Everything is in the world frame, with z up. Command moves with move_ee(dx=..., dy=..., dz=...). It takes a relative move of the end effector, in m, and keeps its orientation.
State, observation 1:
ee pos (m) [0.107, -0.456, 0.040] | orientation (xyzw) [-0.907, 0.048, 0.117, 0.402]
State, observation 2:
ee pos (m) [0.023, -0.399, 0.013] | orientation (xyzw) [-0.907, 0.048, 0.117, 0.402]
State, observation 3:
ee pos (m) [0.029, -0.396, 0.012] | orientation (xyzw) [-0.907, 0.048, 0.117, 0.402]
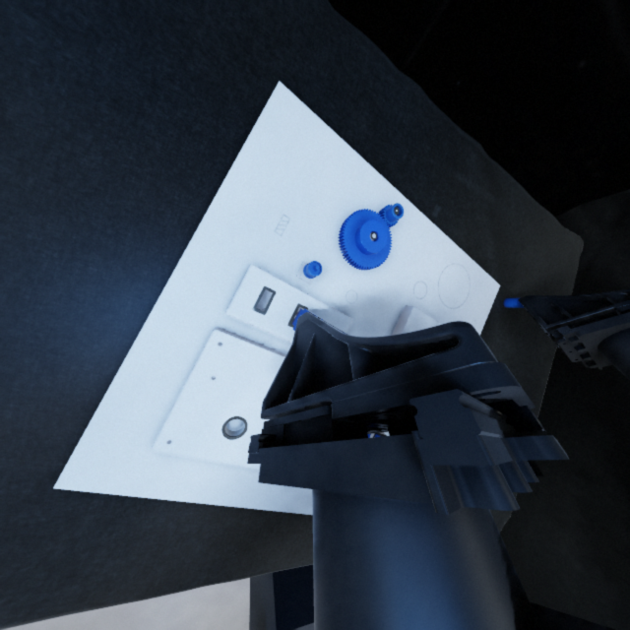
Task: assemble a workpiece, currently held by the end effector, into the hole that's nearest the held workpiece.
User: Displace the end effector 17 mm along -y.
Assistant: move_ee(dx=0.000, dy=-0.017, dz=0.000)
